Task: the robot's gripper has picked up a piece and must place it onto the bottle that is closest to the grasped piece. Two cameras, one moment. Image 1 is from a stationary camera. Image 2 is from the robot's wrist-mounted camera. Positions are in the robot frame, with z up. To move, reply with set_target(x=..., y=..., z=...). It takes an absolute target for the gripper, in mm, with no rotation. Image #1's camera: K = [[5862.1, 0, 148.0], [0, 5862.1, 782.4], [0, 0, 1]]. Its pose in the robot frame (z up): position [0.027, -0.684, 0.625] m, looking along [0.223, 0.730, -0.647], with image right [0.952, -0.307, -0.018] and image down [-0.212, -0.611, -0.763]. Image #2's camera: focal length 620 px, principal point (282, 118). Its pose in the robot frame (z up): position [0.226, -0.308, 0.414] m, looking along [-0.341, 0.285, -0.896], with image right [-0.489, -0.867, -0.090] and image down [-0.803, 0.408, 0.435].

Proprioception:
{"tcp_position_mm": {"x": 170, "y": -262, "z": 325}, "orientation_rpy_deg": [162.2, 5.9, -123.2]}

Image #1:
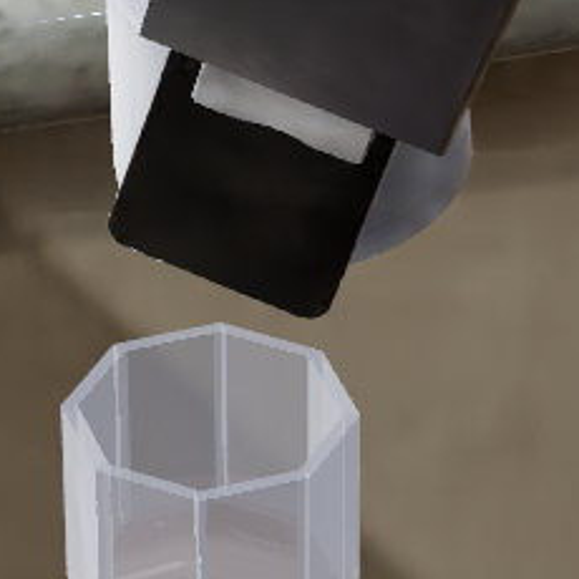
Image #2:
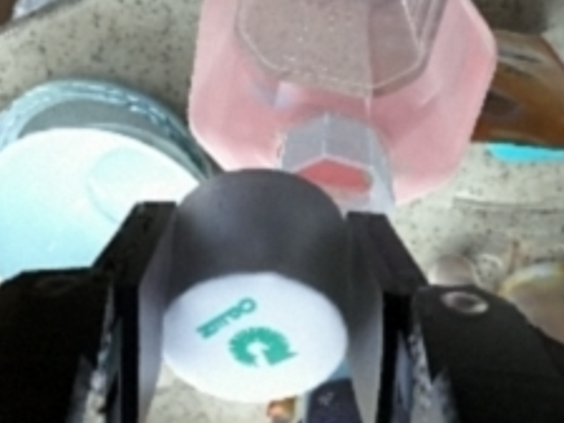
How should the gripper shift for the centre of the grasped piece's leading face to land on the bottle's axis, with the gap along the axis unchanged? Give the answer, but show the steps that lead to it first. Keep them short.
Now at {"x": 170, "y": -262, "z": 325}
Move by {"x": -11, "y": -9, "z": 0}
x: 170 - 11 = 159
y: -262 - 9 = -271
z: 325 + 0 = 325
=> set_target(x=159, y=-271, z=325)
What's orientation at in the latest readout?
[162.2, 5.9, -123.2]
